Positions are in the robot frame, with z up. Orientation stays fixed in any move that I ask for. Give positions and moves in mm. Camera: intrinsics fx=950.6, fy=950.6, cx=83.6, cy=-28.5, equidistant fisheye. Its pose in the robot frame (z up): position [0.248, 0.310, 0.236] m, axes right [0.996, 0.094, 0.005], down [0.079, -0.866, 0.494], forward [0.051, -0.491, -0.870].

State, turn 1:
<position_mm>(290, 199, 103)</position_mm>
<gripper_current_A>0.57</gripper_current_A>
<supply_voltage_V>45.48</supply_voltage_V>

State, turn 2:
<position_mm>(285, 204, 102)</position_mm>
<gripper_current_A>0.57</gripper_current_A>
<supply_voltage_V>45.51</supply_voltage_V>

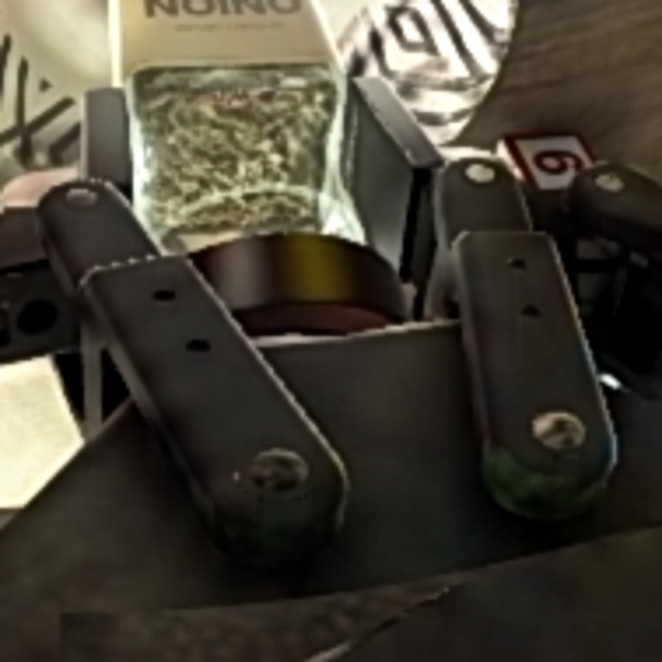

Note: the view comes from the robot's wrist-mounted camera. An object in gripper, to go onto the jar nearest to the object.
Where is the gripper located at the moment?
(285, 204, 102)
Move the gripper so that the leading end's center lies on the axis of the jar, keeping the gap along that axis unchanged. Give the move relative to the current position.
(1, -3, 0)
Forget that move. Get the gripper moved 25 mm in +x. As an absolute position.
(310, 204, 102)
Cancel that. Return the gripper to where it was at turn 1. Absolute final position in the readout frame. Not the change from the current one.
(290, 199, 103)
